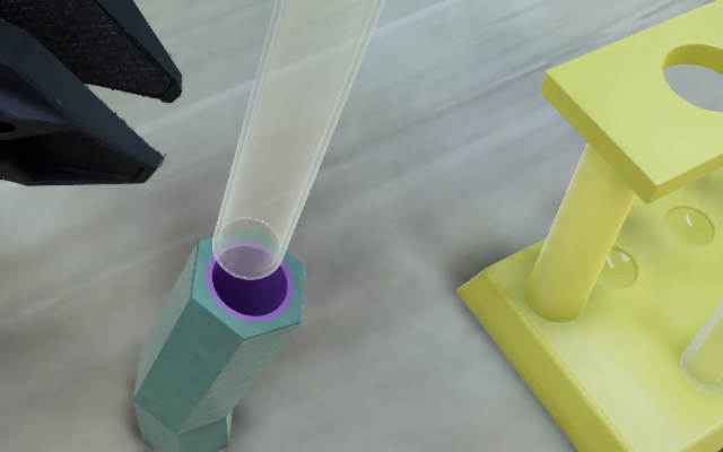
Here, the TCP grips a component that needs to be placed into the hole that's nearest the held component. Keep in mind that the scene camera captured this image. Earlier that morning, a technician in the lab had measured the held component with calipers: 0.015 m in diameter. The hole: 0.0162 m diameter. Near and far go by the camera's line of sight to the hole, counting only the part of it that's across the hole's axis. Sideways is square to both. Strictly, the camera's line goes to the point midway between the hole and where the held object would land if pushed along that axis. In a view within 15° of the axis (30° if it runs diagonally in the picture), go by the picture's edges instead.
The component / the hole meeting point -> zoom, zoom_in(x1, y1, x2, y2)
zoom_in(160, 120, 440, 400)
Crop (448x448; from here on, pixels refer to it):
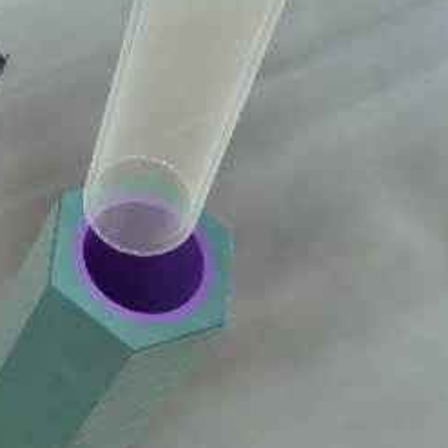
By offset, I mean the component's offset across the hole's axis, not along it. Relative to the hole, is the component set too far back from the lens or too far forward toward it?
Too far back from the lens, 5 mm.
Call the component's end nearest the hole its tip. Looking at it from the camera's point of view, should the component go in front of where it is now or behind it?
front
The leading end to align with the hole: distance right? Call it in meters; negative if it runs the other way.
0.004
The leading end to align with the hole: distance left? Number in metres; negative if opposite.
-0.004
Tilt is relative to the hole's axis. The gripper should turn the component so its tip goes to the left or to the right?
So the tip goes to the left.
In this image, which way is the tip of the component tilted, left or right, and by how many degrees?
Right, 6 degrees
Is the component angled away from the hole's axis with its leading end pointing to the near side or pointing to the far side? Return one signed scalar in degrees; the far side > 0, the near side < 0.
8
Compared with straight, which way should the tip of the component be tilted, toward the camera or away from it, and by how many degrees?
Toward the camera, 8°
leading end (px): x=140, y=204
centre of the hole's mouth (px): x=144, y=257
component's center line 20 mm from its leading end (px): x=165, y=130
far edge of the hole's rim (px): x=171, y=213
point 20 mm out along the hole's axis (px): x=194, y=179
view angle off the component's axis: 27°
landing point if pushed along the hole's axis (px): x=135, y=214
